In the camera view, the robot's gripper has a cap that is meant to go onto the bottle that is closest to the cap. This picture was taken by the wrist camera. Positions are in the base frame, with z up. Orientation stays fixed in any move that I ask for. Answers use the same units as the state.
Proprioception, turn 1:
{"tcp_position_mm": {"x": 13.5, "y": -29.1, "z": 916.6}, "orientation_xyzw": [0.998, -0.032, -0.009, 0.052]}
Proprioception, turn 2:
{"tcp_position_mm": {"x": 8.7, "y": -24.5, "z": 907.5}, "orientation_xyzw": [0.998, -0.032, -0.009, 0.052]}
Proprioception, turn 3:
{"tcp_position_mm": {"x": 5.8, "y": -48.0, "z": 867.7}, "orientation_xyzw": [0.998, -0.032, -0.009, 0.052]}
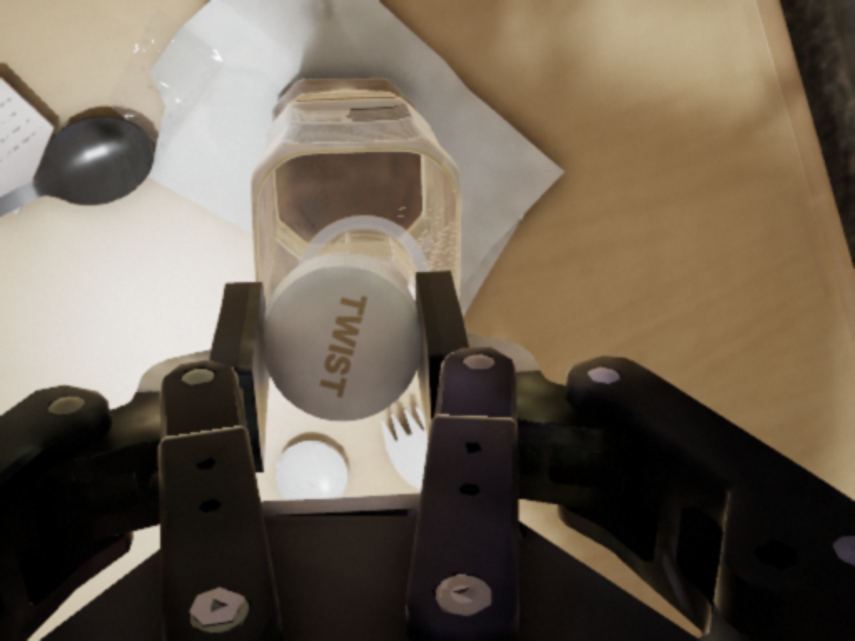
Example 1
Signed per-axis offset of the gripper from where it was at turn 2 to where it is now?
{"x": -2.9, "y": -23.5, "z": -39.8}
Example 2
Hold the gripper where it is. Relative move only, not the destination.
{"x": 0.0, "y": 0.0, "z": 0.0}
